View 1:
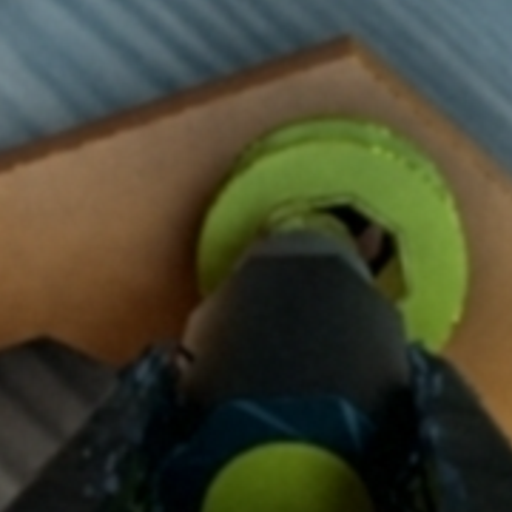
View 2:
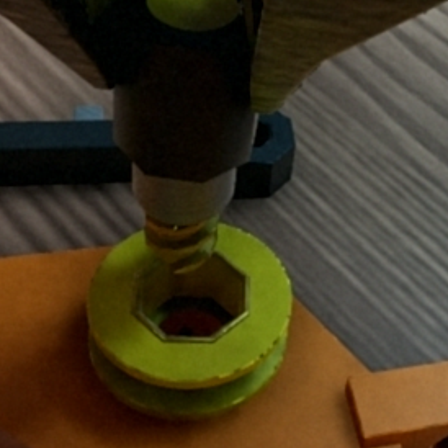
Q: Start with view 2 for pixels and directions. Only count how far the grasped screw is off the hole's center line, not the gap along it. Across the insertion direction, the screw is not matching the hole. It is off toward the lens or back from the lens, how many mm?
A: Back from the lens, 6.2 mm.

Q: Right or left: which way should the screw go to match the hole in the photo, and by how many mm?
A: Right, 2.2 mm
